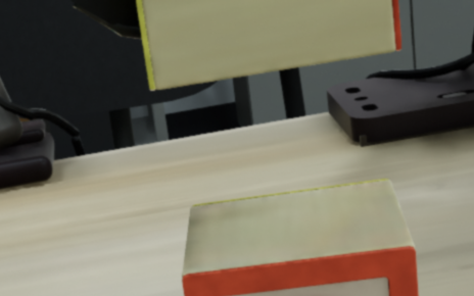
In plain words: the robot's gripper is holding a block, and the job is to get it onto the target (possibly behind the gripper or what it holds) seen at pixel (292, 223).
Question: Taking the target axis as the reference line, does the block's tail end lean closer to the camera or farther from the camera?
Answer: farther

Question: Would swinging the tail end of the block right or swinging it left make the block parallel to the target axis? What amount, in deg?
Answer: 0°

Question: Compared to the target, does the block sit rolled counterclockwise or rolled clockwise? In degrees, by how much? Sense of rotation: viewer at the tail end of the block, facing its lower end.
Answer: 0°

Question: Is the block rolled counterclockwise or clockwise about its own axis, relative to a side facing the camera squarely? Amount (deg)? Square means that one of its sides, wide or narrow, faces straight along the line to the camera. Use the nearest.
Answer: 0°

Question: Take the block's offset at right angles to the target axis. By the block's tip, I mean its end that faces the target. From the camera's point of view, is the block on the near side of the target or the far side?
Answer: The far side.

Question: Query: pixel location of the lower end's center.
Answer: (272, 53)

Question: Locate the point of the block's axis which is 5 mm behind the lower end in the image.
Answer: (267, 14)

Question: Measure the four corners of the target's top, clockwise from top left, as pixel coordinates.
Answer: (189, 204), (391, 176), (416, 246), (179, 276)

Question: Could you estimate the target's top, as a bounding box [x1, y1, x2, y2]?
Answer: [179, 176, 416, 276]

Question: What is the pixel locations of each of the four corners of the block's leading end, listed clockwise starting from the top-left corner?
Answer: (165, 56), (380, 20), (402, 51), (149, 91)

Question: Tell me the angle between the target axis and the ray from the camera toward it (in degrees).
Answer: 72

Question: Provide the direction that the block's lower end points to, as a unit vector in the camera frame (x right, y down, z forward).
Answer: [0.18, 0.91, 0.38]

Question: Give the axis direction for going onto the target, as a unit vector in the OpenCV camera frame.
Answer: [0.18, 0.89, 0.42]

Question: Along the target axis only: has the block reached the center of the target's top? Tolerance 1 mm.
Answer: no

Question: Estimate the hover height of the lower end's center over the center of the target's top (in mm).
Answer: 22.2

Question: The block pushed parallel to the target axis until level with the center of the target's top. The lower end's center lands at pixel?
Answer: (290, 216)
